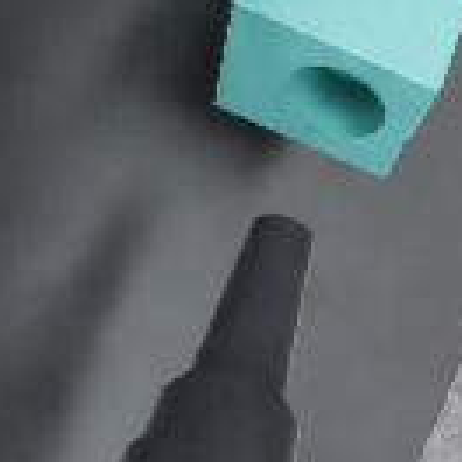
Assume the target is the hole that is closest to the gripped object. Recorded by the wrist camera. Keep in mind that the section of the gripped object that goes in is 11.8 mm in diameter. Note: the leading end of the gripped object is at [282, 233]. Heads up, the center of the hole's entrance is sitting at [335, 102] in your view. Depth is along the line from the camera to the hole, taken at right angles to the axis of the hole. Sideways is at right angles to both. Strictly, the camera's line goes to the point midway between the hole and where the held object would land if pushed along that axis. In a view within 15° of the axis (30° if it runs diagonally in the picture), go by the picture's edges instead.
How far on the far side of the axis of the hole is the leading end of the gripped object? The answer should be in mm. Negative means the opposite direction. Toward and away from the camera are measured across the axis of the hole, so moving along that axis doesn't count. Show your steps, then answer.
Leading end at [282, 233], hole at [335, 102]
Gap along the axis ≈ 23.3 mm
Pushed straight in, it lands at [332, 116]
Its miss has a component of 14.1 px to the far side
Scale that way ≈ 3.4 px/mm
Offset = 14.1 / 3.4 = 4.1 mm
Answer: +4.1
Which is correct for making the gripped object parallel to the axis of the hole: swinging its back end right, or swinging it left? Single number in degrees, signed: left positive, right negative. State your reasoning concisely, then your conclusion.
Leading end at [282, 233]
20 mm back along its center line: [248, 350]
If it were straight, that would be at [235, 350]
The difference has a component of 12.3 px right
At about 7.09 px/mm, that's 12.3 / 7.09 = 1.7 mm
Its back end leans asin(1.7 / 20) = 5° that way, so its leading end points left
Answer: +5
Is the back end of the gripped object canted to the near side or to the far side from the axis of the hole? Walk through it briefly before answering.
If it were straight, the gripped object would be seen about 66° from end-on
It's seen about 60° from end-on
Its back end leans 66 - 60 = 6° to the near side, so its leading end points to the far side
Answer: Near side
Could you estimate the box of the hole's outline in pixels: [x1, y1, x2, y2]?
[285, 65, 386, 136]
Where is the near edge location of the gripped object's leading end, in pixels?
[289, 216]
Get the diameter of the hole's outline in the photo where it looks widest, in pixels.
107 px
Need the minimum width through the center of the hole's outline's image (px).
62 px
